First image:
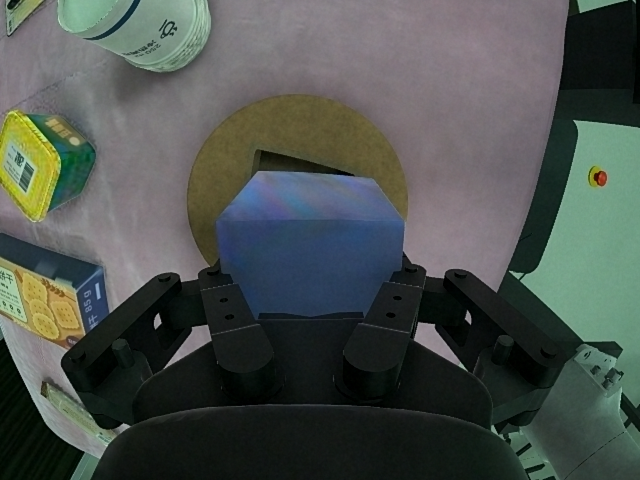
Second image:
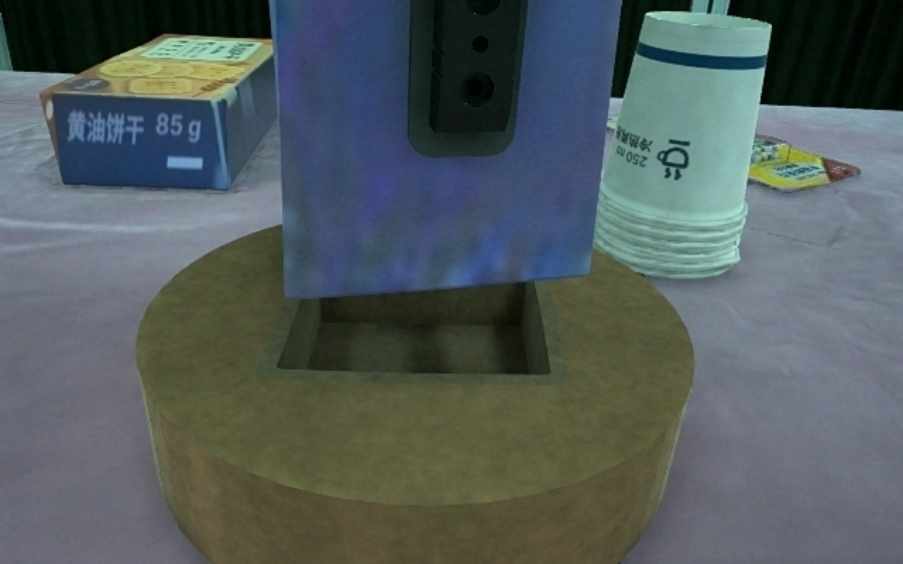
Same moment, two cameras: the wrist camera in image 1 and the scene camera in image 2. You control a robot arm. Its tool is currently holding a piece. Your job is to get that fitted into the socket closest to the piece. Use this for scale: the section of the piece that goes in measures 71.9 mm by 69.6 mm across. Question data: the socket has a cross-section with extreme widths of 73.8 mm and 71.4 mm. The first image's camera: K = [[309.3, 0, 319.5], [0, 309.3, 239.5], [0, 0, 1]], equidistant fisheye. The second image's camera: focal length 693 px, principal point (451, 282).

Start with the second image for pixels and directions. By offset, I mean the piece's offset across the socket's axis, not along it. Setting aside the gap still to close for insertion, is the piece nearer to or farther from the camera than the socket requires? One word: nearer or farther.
nearer
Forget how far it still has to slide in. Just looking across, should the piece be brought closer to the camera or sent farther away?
farther away
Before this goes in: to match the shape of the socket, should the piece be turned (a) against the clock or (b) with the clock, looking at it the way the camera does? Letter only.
b
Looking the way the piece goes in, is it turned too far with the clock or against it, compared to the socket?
Against it
